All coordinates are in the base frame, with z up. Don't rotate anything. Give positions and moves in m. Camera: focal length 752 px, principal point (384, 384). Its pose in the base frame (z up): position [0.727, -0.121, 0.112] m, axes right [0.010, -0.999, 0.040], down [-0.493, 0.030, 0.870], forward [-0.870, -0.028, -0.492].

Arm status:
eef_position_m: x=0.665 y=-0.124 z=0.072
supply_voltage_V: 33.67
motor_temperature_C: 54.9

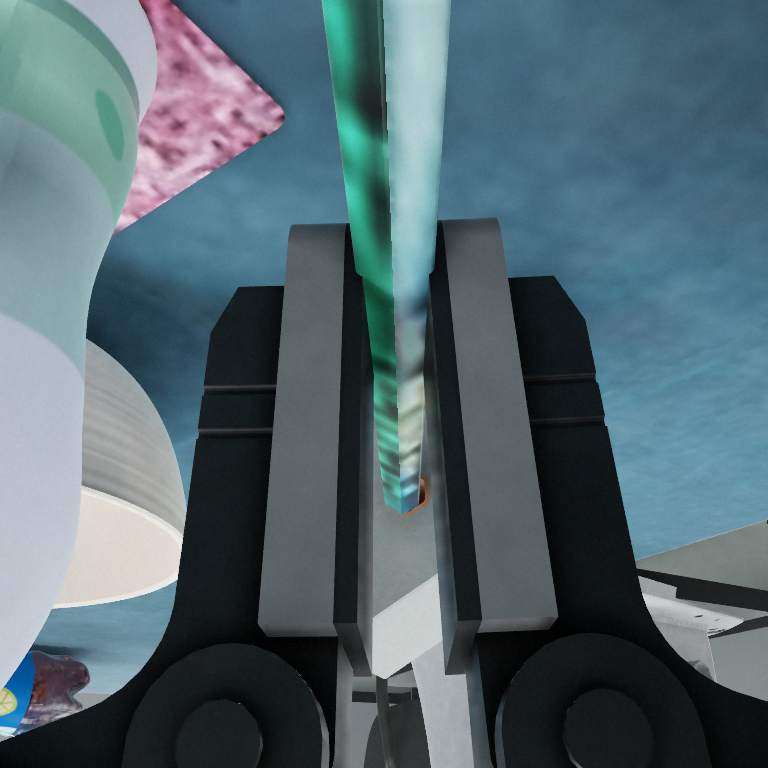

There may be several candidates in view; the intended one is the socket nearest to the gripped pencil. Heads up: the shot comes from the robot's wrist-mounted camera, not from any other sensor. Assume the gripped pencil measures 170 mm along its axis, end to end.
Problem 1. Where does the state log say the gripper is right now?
x=0.665 y=-0.124 z=0.072
